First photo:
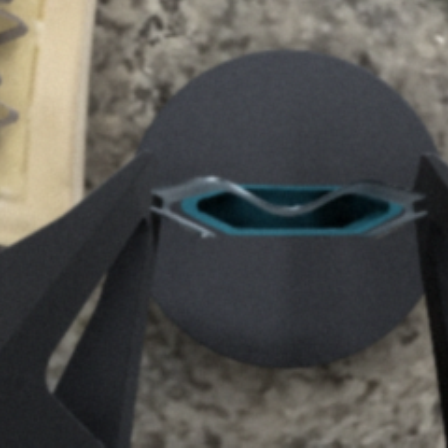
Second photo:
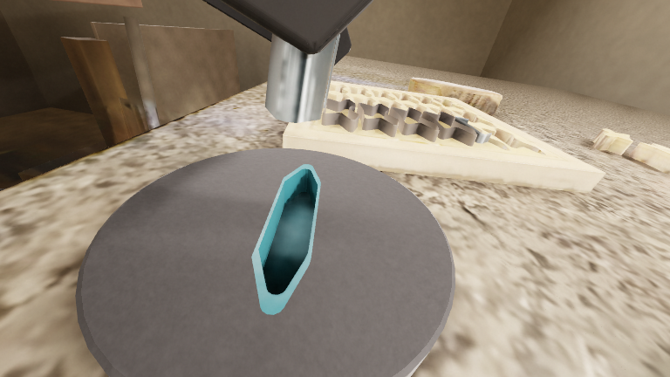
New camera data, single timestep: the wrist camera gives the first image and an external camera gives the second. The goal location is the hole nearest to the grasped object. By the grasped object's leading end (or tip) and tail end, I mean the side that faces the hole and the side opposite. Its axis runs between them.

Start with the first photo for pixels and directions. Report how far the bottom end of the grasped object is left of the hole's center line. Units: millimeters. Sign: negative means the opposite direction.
8.5
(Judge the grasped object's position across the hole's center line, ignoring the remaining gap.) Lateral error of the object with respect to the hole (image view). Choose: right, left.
Left
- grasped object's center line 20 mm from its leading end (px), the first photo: (288, 210)
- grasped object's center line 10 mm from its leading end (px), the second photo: (308, 70)
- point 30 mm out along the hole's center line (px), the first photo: (318, 214)
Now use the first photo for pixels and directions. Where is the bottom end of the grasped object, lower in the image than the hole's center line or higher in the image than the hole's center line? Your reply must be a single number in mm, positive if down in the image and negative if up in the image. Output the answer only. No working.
-0.1
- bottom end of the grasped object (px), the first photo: (287, 214)
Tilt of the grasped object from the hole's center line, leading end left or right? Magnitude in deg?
right, 9 degrees
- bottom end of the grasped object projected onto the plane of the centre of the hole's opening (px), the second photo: (297, 197)
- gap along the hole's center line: 32.9 mm
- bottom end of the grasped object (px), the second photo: (302, 107)
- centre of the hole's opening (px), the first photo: (296, 210)
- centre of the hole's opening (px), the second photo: (294, 211)
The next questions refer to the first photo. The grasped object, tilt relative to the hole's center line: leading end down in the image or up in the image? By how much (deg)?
down, 5 degrees
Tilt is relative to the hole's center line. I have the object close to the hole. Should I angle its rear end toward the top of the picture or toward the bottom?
Bottom
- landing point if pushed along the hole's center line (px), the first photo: (269, 210)
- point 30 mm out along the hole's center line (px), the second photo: (298, 125)
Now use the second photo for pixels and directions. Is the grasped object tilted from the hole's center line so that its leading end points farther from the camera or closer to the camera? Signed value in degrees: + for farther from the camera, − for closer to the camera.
-9
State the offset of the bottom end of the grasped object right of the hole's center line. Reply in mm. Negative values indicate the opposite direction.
1.0
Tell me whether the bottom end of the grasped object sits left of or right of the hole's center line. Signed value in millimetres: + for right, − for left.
1.0
